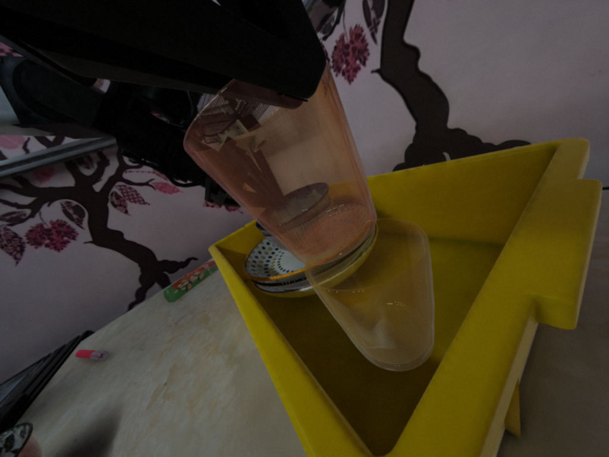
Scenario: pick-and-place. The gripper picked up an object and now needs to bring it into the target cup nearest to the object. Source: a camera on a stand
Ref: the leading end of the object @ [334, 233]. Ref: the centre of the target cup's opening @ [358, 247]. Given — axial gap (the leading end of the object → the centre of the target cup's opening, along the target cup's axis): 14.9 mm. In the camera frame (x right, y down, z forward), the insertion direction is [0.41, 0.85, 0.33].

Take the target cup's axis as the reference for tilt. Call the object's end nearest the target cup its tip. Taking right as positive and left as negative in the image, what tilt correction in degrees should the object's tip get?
-8°

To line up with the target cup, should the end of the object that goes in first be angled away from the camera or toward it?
toward

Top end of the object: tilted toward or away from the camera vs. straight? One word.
toward
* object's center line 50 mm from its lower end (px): [295, 172]
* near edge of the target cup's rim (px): [376, 284]
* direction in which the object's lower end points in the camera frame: [0.54, 0.76, 0.35]
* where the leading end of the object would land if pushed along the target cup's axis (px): [341, 250]
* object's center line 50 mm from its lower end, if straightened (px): [305, 166]
